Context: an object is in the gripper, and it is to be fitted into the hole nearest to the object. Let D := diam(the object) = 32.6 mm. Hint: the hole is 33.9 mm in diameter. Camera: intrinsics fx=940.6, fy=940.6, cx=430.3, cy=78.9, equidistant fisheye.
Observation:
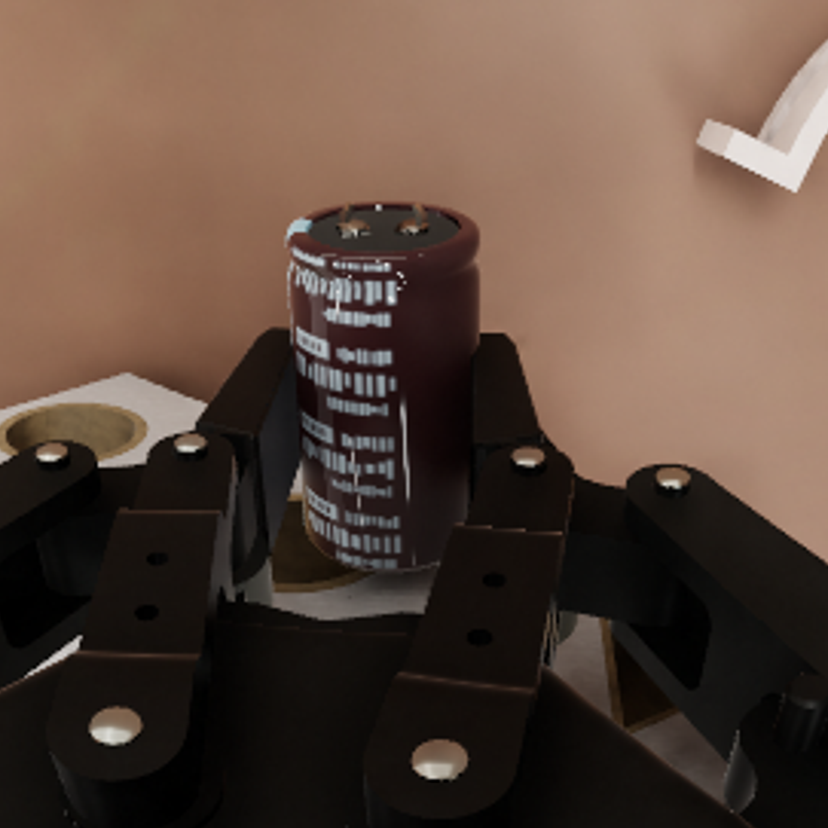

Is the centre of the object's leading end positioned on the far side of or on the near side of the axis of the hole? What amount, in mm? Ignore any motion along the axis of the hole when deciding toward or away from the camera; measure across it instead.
6.1 mm to the near side
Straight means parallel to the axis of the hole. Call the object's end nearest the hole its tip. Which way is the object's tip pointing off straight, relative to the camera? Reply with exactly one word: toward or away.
away
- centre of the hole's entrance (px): [296, 538]
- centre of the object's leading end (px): [391, 523]
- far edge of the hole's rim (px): [298, 499]
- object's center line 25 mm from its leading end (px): [387, 412]
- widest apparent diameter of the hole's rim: 171 px
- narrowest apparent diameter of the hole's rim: 84 px
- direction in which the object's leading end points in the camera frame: [0.01, 0.99, 0.15]
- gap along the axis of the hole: 6.5 mm
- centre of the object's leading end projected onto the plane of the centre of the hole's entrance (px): [391, 552]
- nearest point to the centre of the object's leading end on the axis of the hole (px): [294, 511]
